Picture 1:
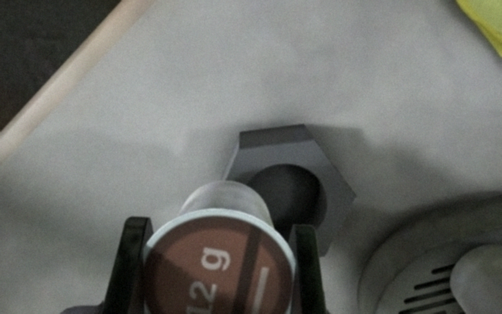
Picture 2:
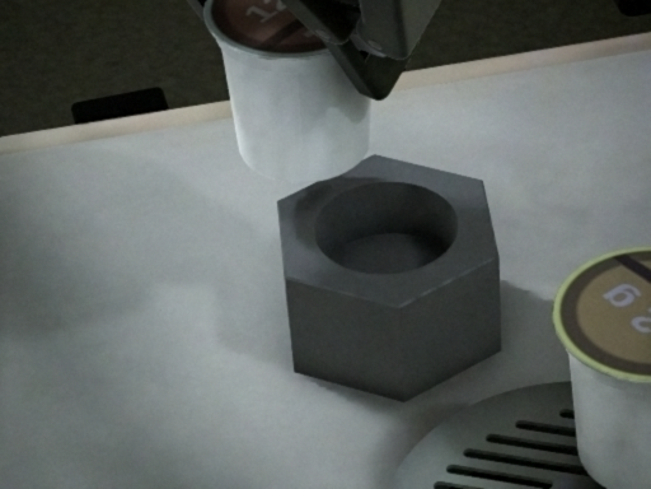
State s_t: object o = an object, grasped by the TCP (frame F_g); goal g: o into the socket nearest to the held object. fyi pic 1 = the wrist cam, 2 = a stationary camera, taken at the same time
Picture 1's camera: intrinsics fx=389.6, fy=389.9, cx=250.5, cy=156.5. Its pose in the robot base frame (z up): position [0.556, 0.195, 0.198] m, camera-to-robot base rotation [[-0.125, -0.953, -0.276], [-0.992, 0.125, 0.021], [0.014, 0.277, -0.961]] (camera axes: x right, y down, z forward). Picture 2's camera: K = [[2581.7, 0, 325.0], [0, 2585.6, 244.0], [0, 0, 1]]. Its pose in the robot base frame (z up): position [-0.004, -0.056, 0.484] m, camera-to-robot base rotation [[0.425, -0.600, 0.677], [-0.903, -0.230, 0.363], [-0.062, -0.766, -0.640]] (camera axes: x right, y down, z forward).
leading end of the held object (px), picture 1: (225, 221)
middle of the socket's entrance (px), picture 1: (283, 205)
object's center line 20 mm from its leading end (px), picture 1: (222, 244)
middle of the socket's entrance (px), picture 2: (385, 227)
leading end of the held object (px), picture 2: (305, 145)
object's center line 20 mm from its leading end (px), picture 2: (300, 85)
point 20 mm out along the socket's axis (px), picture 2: (382, 169)
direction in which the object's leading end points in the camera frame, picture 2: [0.05, 0.78, 0.62]
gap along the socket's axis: 18.4 mm
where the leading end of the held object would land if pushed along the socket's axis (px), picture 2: (309, 197)
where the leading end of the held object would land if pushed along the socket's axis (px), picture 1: (227, 203)

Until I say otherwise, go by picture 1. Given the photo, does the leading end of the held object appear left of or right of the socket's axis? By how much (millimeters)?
25.4 mm left

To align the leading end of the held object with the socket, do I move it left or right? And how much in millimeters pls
25.4 mm right

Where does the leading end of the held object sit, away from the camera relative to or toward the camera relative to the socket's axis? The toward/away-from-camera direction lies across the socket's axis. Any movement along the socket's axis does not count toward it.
toward

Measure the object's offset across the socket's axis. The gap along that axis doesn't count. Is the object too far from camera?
No

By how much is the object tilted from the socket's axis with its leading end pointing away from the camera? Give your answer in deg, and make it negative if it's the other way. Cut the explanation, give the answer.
1

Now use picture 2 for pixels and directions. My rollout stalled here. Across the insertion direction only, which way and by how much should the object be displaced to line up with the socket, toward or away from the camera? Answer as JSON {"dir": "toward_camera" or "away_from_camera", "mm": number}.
{"dir": "toward_camera", "mm": 15.3}
